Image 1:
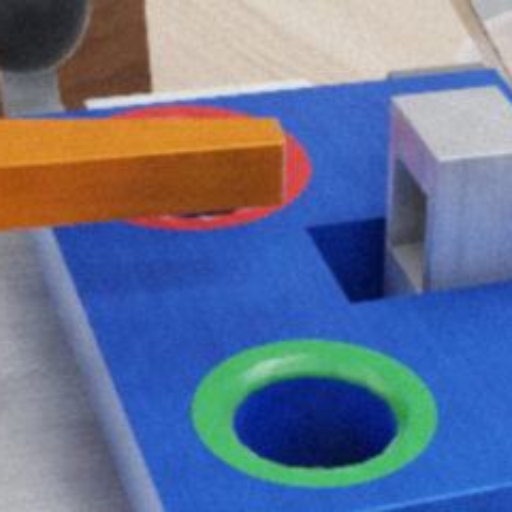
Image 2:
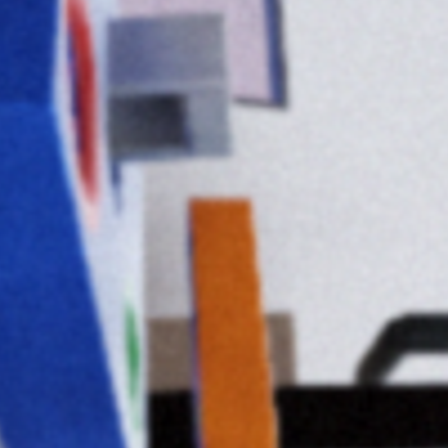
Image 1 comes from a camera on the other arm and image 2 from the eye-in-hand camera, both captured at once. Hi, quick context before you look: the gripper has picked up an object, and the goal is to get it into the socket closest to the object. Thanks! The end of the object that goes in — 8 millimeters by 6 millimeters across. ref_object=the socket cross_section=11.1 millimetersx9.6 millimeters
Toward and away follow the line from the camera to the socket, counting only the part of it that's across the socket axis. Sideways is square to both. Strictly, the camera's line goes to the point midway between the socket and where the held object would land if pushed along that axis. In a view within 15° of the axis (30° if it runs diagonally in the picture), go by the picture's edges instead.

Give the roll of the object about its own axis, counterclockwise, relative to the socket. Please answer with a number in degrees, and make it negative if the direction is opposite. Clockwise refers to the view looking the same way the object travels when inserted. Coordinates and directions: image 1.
-5.9
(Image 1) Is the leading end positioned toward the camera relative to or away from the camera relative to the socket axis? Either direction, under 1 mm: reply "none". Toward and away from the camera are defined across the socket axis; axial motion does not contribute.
toward
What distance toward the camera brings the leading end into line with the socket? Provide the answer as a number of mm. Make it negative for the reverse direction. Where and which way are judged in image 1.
-5.0
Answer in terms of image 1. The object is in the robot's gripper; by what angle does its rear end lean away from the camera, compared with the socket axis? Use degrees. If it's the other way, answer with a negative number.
1.6
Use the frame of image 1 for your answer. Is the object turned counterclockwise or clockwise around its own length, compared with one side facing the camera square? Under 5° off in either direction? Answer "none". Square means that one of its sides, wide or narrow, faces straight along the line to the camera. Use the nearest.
clockwise
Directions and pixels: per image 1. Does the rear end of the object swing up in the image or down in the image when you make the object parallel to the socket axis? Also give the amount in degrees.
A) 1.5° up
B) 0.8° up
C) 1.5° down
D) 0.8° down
C
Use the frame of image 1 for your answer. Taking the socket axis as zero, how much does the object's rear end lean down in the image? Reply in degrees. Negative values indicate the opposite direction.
-1.5
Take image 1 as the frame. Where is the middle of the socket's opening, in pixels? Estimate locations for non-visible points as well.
(410, 224)
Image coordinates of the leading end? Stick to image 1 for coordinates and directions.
(281, 161)
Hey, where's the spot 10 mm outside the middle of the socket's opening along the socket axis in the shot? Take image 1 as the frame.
(333, 234)
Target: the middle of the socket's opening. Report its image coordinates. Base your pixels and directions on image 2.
(141, 123)
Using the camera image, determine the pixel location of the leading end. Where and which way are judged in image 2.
(219, 209)
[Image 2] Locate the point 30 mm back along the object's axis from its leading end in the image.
(230, 397)
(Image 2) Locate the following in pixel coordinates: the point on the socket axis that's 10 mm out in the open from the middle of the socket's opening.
(141, 176)
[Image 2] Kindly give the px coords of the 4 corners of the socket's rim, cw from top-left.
(95, 101), (181, 95), (186, 145), (103, 150)
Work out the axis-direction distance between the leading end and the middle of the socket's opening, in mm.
16.4 mm
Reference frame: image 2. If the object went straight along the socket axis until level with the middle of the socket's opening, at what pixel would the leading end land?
(214, 120)
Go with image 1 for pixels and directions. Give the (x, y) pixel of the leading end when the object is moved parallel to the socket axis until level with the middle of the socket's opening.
(415, 146)
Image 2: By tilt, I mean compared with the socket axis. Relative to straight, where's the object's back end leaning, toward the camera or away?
It's leaning toward the camera.
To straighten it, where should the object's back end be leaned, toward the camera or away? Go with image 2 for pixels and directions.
It should be leaned away from the camera.
